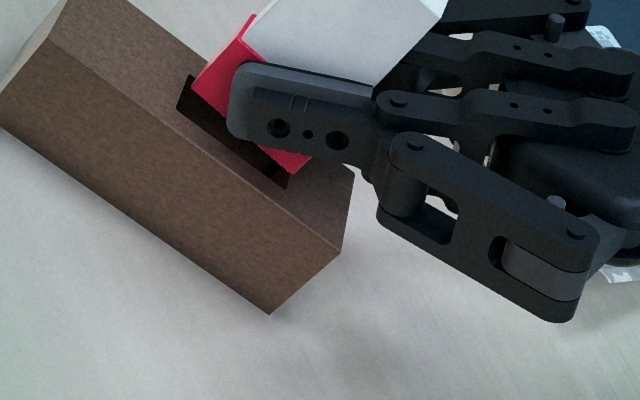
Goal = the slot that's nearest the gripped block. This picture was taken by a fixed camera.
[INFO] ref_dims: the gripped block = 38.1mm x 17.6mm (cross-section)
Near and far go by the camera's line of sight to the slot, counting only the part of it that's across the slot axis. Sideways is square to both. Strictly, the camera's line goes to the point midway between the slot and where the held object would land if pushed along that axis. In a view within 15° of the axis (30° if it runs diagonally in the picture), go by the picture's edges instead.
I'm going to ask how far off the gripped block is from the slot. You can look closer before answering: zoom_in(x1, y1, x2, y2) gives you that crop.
zoom_in(170, 0, 460, 290)
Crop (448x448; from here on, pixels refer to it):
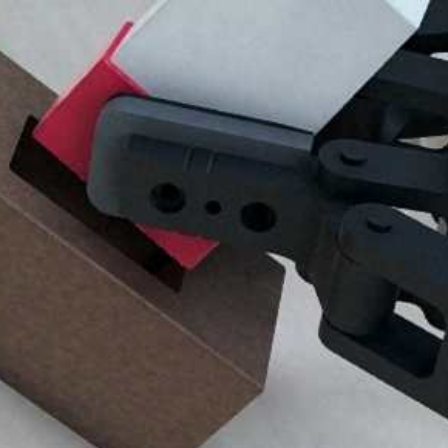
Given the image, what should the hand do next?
Roll the gripped block 8° counterclockwise, as seen from its tail end. Then slide it straight in.
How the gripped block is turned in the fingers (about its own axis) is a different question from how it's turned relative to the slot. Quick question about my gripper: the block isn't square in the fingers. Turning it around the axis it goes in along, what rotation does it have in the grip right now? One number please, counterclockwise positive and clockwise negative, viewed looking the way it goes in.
-8°
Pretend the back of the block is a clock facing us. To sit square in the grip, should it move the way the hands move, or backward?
It should move backward, 8°.
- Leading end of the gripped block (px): [123, 182]
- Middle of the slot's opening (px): [103, 203]
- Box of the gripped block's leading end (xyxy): [30, 93, 212, 272]
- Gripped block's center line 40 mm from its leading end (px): [260, 43]
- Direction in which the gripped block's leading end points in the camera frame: [-0.62, 0.58, 0.53]
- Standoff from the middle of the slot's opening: 6.3 mm
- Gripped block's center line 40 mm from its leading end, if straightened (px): [262, 44]
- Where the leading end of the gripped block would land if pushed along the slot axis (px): [103, 202]
